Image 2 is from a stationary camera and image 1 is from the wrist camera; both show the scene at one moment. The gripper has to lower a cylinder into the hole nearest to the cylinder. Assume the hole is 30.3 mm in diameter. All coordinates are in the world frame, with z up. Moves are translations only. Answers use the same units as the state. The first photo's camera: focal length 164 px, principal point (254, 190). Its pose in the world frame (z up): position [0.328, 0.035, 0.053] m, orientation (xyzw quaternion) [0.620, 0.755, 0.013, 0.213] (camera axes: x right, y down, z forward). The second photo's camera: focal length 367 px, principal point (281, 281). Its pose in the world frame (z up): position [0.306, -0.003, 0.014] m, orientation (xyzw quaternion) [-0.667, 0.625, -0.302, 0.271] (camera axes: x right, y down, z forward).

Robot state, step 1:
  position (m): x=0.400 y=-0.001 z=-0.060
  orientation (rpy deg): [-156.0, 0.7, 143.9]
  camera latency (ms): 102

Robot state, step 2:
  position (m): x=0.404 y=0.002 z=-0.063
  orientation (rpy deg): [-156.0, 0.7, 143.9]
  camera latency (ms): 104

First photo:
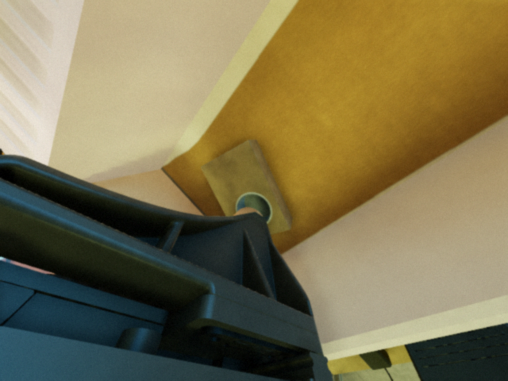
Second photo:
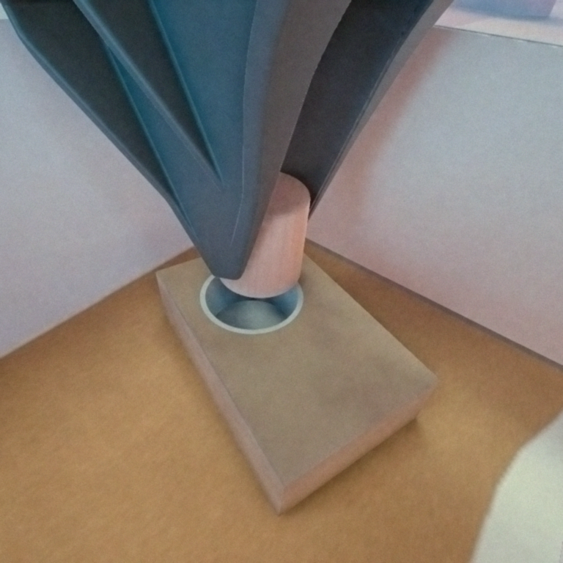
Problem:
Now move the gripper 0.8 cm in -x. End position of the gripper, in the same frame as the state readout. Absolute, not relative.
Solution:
x=0.396 y=0.002 z=-0.063

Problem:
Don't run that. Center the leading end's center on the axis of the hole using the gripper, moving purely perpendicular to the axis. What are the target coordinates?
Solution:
x=0.393 y=0.003 z=-0.063
